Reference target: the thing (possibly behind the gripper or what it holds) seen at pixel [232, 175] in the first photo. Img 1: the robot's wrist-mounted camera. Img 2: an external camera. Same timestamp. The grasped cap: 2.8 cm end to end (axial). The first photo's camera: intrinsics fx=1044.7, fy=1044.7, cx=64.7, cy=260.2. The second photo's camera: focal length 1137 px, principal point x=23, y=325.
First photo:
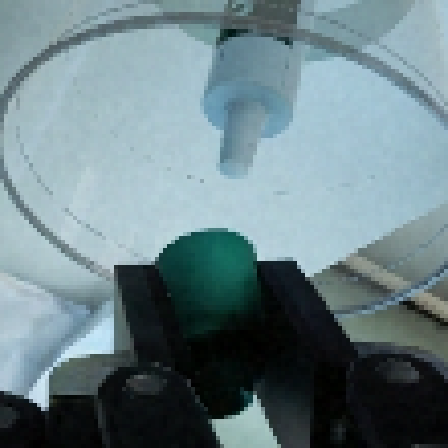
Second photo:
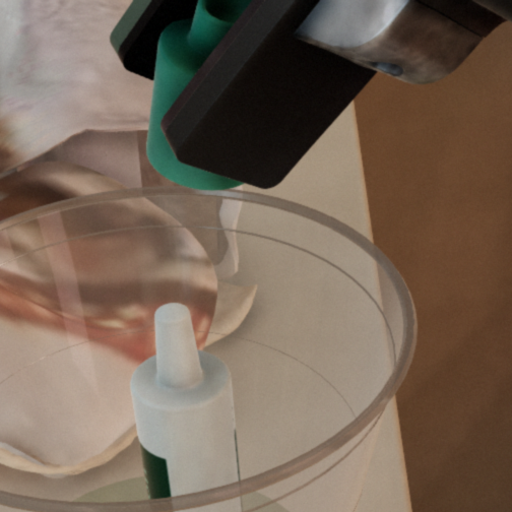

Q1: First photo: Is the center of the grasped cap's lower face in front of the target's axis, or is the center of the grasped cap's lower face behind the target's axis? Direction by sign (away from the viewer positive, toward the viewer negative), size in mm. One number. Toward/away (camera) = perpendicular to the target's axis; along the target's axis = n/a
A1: -8.6
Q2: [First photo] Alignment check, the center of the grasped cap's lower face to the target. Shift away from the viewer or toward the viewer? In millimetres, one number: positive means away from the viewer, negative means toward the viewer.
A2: 8.6
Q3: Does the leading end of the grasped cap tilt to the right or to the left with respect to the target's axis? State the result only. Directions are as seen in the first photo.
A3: left
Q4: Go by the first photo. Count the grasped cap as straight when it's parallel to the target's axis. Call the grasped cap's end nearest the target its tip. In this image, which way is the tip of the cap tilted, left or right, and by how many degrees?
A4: Left, 15 degrees
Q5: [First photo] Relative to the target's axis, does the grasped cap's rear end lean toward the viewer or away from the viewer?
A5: toward
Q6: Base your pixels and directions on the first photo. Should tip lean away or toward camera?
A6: toward
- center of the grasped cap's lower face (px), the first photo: x=202, y=260
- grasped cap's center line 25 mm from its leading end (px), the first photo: x=218, y=389
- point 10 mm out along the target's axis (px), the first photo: x=222, y=218
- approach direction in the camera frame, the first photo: [0.25, -0.83, 0.50]
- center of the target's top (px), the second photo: x=171, y=306
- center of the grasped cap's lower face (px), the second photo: x=202, y=158
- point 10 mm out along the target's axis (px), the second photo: x=166, y=256
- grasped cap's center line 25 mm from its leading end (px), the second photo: x=230, y=22
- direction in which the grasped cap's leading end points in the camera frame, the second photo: [-0.05, 0.68, 0.73]
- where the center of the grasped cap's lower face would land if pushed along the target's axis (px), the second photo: x=213, y=286
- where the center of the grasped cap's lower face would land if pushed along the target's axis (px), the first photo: x=228, y=145
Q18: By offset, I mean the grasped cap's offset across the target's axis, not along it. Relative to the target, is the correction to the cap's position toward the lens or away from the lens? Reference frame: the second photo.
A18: Toward the lens
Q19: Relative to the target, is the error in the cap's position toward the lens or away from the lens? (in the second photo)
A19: Away from the lens
